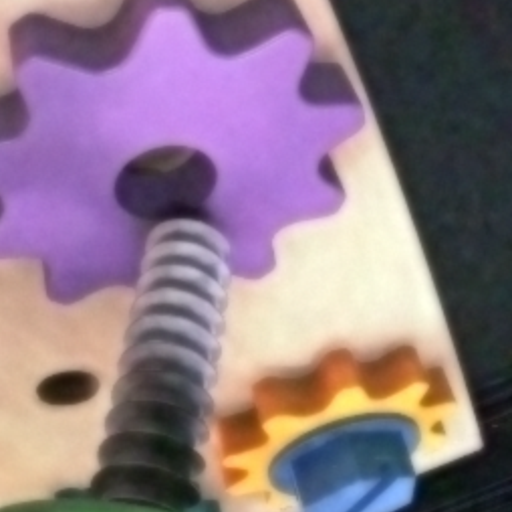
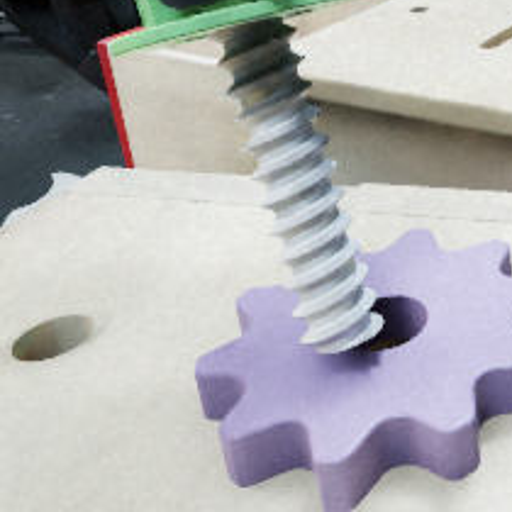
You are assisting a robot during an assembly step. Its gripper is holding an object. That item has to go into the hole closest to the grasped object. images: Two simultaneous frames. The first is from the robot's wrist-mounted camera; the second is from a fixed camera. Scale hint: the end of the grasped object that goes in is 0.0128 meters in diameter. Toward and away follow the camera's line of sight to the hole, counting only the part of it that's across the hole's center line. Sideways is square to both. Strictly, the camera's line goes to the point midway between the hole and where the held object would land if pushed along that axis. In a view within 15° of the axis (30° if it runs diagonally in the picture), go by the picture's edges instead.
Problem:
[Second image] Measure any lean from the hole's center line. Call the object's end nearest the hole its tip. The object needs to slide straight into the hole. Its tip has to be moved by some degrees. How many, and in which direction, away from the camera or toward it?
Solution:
18 degrees, away from the camera.
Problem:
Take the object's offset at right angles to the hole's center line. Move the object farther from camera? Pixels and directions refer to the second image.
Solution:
Yes
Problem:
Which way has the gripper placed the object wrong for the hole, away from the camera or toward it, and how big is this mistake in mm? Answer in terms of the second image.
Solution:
Toward the camera, 6.5 mm.
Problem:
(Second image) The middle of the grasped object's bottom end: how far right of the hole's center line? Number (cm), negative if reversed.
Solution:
-0.54
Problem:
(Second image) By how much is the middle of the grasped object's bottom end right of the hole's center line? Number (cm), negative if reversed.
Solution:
-0.54
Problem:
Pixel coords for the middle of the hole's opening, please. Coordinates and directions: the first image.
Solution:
(166, 184)
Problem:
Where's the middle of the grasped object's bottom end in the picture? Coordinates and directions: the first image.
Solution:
(188, 245)
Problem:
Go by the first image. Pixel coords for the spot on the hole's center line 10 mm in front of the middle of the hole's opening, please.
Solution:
(181, 243)
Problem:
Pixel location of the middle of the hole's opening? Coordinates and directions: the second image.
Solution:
(384, 321)
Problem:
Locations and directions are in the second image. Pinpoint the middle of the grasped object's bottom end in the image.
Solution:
(347, 336)
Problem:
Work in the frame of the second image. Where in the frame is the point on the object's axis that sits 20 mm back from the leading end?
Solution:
(308, 205)
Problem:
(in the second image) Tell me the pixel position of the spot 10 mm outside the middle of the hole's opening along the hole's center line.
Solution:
(376, 266)
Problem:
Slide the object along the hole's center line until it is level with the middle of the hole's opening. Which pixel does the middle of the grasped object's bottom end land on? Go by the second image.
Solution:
(351, 357)
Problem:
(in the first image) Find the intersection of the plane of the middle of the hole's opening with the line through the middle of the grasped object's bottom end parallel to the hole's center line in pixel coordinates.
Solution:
(182, 225)
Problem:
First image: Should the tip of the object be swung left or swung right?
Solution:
It should be swung left.
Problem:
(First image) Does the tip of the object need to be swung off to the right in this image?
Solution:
No.
